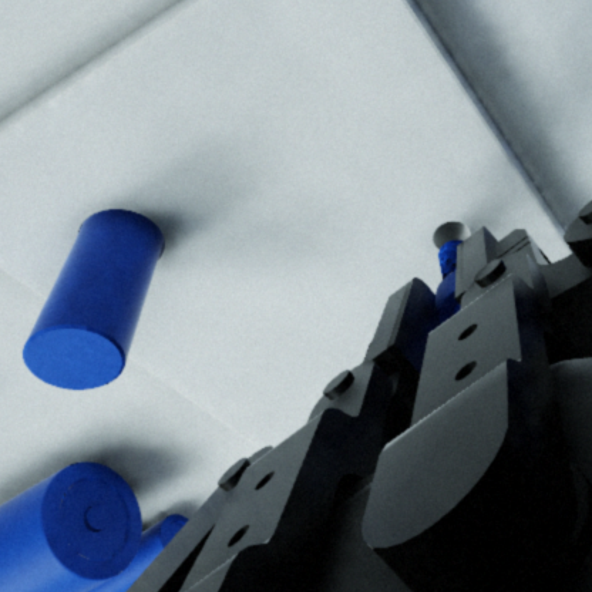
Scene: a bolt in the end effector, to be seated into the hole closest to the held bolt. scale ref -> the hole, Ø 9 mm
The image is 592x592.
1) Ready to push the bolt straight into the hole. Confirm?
Not yet. Tilt the bolt's tail end 13 degrees farther from the camera, pivoting on its leading end. Then push it straight in.
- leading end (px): [455, 254]
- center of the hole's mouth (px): [451, 237]
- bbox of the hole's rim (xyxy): [433, 222, 470, 251]
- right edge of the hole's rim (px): [469, 232]
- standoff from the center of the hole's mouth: 6.4 mm
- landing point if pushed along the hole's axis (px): [451, 238]
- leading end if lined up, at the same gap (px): [455, 252]
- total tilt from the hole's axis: 13 degrees
